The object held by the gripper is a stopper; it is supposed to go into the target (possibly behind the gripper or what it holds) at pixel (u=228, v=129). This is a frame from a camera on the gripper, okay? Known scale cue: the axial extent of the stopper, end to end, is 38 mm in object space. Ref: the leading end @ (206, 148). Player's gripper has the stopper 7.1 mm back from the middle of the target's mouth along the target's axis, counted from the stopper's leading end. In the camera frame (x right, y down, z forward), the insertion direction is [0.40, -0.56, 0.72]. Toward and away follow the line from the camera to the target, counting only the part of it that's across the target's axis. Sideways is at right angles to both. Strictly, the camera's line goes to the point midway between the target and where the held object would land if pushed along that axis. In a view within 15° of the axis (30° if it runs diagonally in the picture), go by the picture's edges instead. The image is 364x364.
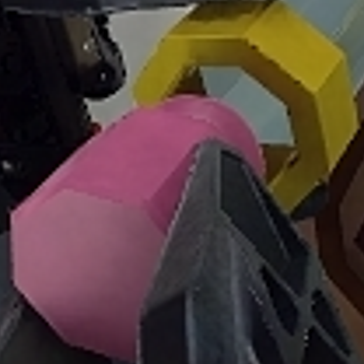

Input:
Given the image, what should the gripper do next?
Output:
Tilt the stopper's rear end 11 degrees away from the viewer, pivoting on its leading end. Shift the stopper 0.7 mm to the right. Then push it straight in.
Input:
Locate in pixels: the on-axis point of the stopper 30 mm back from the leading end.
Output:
(128, 247)
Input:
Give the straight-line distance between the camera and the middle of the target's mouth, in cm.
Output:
15.7 cm
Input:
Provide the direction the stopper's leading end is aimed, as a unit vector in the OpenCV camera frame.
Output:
[0.29, -0.46, 0.84]
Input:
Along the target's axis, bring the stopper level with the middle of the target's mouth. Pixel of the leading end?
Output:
(226, 125)
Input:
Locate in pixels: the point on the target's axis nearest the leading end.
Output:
(208, 152)
